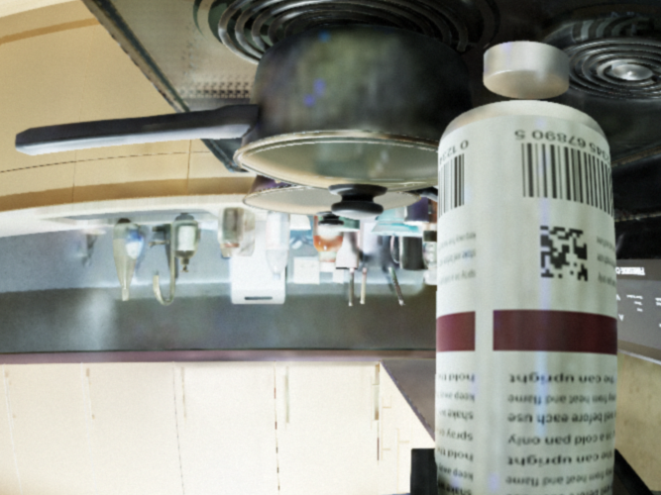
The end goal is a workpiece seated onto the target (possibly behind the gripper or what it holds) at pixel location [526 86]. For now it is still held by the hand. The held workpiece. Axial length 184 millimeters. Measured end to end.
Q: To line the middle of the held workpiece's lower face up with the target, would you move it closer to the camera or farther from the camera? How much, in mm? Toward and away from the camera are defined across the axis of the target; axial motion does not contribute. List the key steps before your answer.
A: Leading end at (523, 136), target at (526, 86)
Gap along the axis ≈ 14.2 mm
Pushed straight on, it lands at (523, 95)
Its miss has a component of 9.2 px farther from the camera
Scale that way ≈ 1.09 px/mm
Offset = 9.2 / 1.09 = 8.4 mm
Final answer: 8.4 mm closer

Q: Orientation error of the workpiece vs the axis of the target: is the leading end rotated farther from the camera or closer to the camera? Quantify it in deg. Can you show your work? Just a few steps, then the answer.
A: If it were straight, the workpiece would be seen about 74° from end-on
It's seen about 64° from end-on
Its back end leans 74 - 64 = 10° closer to the camera, so its leading end points farther from the camera
Final answer: 10 deg farther

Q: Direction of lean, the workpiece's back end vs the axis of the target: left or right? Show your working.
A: Leading end at (523, 136)
50 mm back along its center line: (526, 291)
If it were straight, that would be at (517, 292)
The difference has a component of 9.0 px right
At about 3.29 px/mm, that's 9.0 / 3.29 = 2.7 mm
Its back end leans asin(2.7 / 50) = 3° that way, so its leading end points left
Final answer: right

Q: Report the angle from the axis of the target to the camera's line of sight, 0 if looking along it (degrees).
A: 69

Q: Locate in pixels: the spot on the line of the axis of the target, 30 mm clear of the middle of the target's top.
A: (524, 179)
